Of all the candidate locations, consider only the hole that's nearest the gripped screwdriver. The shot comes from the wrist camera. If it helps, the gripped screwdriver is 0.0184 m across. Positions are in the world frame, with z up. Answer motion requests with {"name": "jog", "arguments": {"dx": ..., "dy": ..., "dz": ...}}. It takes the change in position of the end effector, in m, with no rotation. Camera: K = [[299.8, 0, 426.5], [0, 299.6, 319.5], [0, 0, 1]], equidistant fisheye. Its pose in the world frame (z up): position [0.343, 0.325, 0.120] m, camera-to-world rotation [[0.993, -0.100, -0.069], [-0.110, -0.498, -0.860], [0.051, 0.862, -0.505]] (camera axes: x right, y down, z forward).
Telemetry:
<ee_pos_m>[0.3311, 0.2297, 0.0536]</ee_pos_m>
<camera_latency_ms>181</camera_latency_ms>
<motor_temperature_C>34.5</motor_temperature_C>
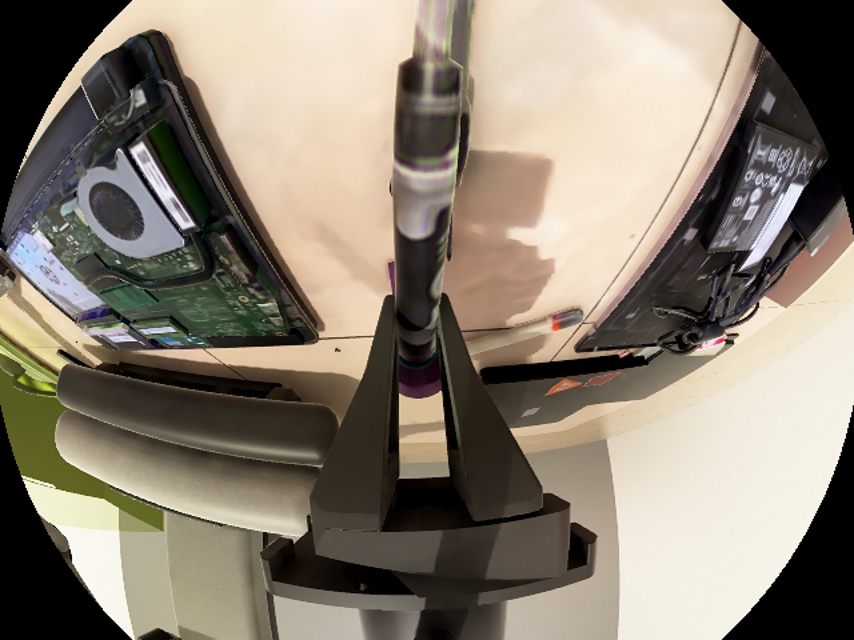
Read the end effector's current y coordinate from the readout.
0.2297

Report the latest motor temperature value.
34.5 C

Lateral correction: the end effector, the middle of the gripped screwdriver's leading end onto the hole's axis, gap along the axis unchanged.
{"name": "jog", "arguments": {"dx": -0.0002, "dy": 0.0000, "dz": 0.0000}}
